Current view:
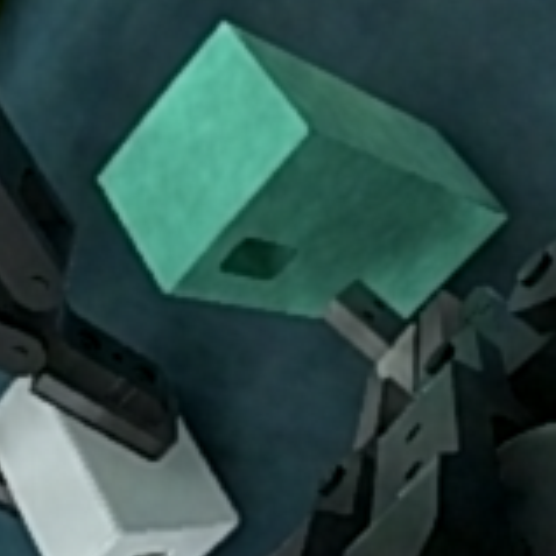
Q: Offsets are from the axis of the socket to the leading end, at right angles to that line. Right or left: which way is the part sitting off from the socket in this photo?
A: right
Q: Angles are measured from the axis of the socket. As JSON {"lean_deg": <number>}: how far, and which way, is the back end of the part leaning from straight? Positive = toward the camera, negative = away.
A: {"lean_deg": -22}
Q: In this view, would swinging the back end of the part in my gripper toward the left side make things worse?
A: No
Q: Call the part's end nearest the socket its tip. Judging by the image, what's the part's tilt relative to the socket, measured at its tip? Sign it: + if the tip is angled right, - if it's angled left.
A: -14°
